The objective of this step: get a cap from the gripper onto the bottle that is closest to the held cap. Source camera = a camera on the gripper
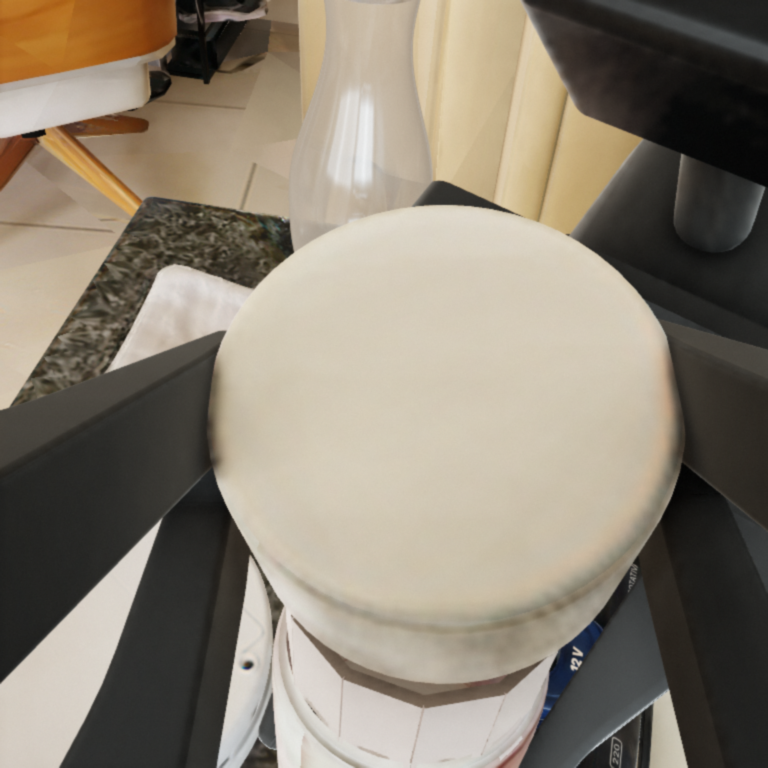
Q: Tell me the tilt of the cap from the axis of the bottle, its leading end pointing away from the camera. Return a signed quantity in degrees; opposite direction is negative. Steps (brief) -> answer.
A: If it were straight, the cap would be seen about 37° from end-on
It's seen about 23° from end-on
Its back end leans 37 - 23 = 14° nearer to the camera, so its leading end points further from the camera
=> +14
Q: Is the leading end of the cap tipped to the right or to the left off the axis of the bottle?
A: right
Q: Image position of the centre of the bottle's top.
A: [429, 561]
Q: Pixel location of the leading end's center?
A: [440, 487]
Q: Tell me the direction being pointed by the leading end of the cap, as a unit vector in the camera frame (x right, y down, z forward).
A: [0.05, 0.49, 0.87]
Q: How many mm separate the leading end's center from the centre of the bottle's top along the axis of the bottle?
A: 14.7 mm
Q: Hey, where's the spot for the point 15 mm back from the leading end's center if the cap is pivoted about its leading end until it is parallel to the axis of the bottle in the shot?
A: [459, 390]
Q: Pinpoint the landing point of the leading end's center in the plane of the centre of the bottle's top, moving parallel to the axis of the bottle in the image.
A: [426, 561]
